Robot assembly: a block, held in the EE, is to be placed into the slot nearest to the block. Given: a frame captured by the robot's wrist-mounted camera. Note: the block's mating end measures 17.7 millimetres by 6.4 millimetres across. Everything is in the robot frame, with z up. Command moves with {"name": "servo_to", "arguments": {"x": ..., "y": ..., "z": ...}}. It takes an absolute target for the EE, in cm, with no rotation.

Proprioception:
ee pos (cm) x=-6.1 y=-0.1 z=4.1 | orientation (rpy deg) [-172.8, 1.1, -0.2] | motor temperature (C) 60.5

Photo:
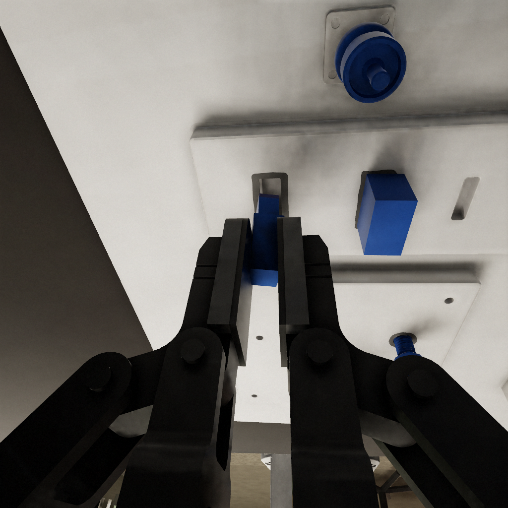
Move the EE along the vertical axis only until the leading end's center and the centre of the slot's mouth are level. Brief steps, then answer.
Now at x=-6.1 y=-0.1 z=4.1
Move by x=0.0 y=0.0 z=-0.6
x: -6.1 + 0.0 = -6.1
y: -0.1 + 0.0 = -0.1
z: 4.1 - 0.6 = 3.5
Final answer: {"name": "servo_to", "arguments": {"x": -6.1, "y": -0.1, "z": 3.5}}
